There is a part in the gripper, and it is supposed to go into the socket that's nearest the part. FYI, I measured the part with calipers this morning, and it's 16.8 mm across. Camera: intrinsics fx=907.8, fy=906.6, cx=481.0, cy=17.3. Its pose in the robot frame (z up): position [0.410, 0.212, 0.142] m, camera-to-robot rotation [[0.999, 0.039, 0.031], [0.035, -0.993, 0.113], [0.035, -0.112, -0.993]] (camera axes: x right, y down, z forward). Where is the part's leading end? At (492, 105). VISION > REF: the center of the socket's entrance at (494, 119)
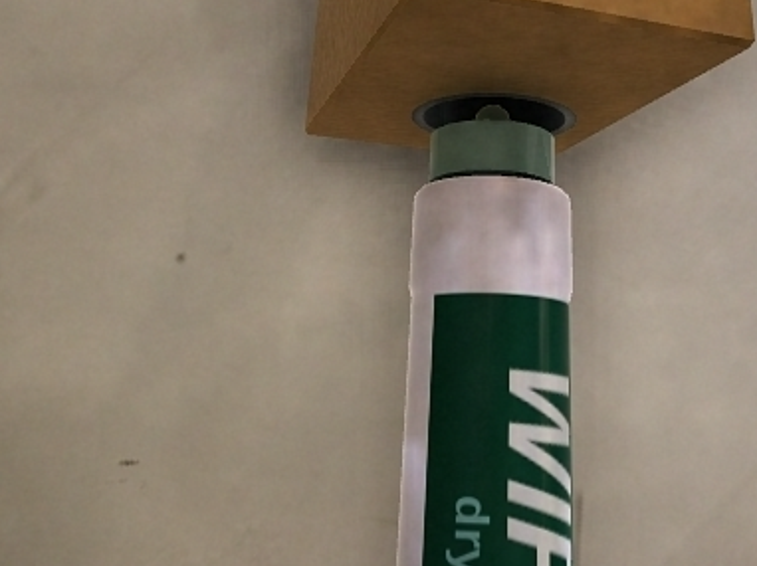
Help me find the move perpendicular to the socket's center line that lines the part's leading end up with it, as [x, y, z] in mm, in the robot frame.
[0.6, -2.8, -8.9]
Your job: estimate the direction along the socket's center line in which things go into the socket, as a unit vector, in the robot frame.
[0.00, 0.96, -0.30]
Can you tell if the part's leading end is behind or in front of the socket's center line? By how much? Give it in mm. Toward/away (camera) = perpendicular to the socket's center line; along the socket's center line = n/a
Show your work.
Leading end at (492, 105), socket at (494, 119)
Gap along the axis ≈ 1.3 mm
Pushed straight in, it lands at (492, 94)
Its miss has a component of 24.8 px toward the viewer
Scale that way ≈ 2.66 px/mm
Offset = 24.8 / 2.66 = 9.3 mm
Answer: In front, 9.3 mm
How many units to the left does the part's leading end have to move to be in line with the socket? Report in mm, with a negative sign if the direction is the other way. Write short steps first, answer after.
Leading end at (492, 105), socket at (494, 119)
Gap along the axis ≈ 1.3 mm
Pushed straight in, it lands at (492, 94)
Its miss has a component of 1.5 px to the left
Scale that way ≈ 8.54 px/mm
Offset = 1.5 / 8.54 = 0.2 mm
Answer: -0.2
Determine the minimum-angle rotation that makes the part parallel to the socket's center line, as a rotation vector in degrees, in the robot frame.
[1, 0, 0]
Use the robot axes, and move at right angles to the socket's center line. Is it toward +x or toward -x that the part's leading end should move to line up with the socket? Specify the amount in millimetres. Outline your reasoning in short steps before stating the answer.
Move to the right ≈ 0.2 mm, along [1.00, 0.01, 0.05]
Move away from the viewer ≈ 9.3 mm, along [0.05, -0.30, -0.95]
x: 0.2 × 1.0 + 9.3 × 0.05 = 0.7 mm
Answer: +x, 0.7 mm
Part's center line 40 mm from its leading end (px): (484, 511)
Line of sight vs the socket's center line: 73 degrees
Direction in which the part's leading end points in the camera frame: [0.02, -0.91, 0.42]
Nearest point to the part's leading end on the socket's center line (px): (493, 129)
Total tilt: 1 degree
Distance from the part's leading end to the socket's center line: 9.4 mm
